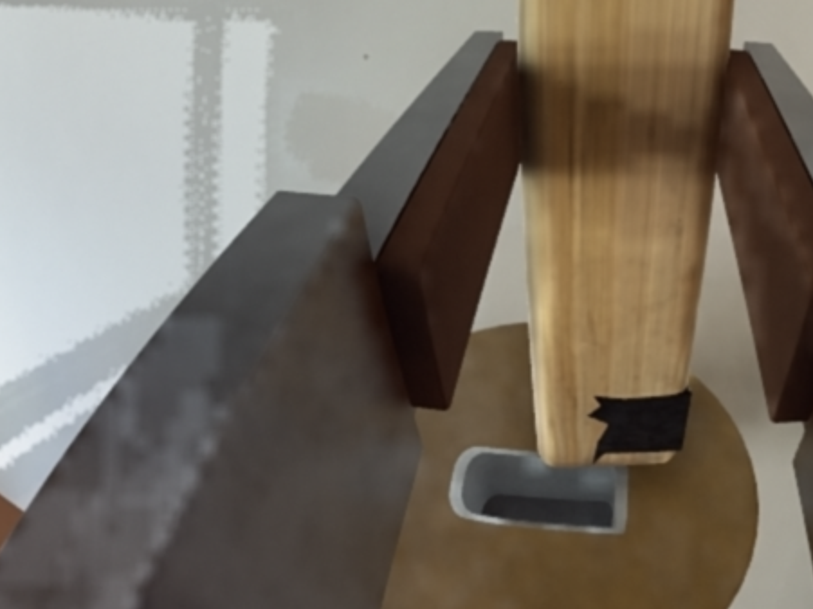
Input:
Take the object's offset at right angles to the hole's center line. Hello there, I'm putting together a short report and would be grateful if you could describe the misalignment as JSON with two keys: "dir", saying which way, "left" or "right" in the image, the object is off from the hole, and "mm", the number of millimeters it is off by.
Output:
{"dir": "right", "mm": 13.6}
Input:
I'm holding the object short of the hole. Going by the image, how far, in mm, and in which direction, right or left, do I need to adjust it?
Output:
13.6 mm, left
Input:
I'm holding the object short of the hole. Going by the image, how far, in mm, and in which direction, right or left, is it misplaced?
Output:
13.6 mm, right
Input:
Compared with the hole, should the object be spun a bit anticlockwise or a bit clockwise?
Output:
clockwise
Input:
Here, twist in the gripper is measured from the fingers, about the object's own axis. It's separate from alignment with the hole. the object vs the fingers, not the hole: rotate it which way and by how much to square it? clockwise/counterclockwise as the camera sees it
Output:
clockwise, 6°
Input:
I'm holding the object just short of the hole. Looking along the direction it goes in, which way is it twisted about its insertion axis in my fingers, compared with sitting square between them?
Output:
Counterclockwise
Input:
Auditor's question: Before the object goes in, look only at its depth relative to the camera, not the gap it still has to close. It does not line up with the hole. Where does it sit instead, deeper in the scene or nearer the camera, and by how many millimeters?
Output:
Deeper in the scene, 5.0 mm
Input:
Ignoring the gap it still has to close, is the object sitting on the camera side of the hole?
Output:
No
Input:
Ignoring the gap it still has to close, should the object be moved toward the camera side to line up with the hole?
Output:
Yes
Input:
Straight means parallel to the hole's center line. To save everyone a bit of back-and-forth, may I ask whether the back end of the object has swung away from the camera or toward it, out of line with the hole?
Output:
Away
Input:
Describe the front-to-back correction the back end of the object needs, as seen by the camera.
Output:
Leaning toward the camera
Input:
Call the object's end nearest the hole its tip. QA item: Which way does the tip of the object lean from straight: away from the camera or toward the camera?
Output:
The tip leans 11° toward the camera.
